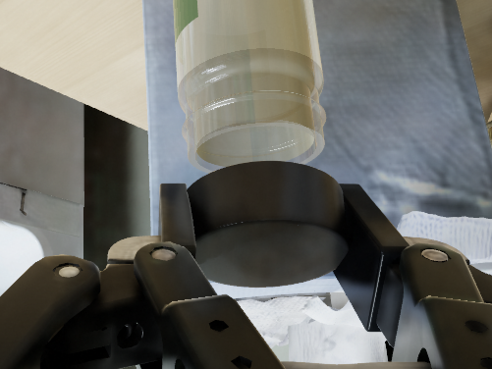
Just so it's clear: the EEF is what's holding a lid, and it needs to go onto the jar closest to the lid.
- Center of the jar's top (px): [255, 152]
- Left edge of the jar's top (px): [188, 159]
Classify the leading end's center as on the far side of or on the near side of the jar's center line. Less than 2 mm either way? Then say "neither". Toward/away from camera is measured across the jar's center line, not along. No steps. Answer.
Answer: neither
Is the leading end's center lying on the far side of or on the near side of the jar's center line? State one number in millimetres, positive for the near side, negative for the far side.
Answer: 0
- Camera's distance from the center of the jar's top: 17.1 cm
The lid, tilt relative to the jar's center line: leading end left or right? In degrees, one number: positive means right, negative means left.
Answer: +1
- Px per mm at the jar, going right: 3.8
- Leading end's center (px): [260, 203]
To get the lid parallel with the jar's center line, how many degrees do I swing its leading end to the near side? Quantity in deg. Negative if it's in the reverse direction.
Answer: +11
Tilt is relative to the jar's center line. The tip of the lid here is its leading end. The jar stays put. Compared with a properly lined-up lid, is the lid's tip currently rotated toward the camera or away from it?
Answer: The tip is rotated 11° away from the camera.
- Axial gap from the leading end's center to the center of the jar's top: 14 mm
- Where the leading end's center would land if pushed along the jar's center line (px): [255, 152]
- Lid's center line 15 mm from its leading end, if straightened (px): [265, 258]
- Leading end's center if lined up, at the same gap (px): [260, 203]
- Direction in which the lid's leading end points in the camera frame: [0.04, -0.86, 0.51]
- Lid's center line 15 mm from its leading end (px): [264, 255]
